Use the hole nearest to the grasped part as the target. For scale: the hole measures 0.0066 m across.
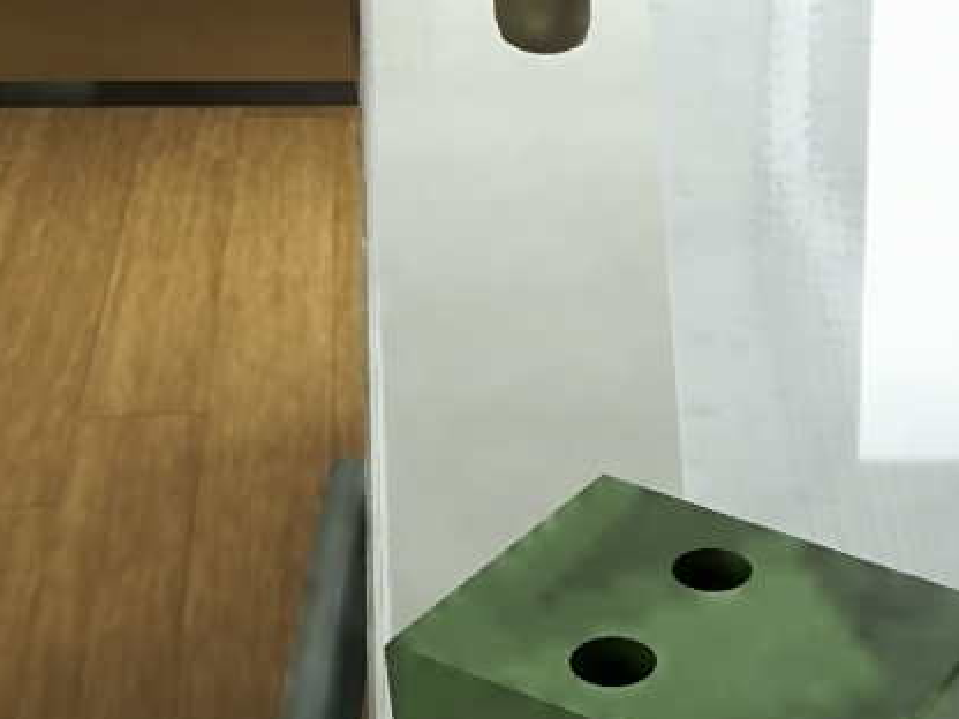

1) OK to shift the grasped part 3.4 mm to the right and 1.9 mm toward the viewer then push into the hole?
Yes. It's already straight, so go ahead.
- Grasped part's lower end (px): (544, 45)
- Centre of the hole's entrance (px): (613, 661)
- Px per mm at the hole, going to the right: 13.1
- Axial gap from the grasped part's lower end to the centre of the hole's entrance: 45.5 mm
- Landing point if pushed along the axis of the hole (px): (568, 647)
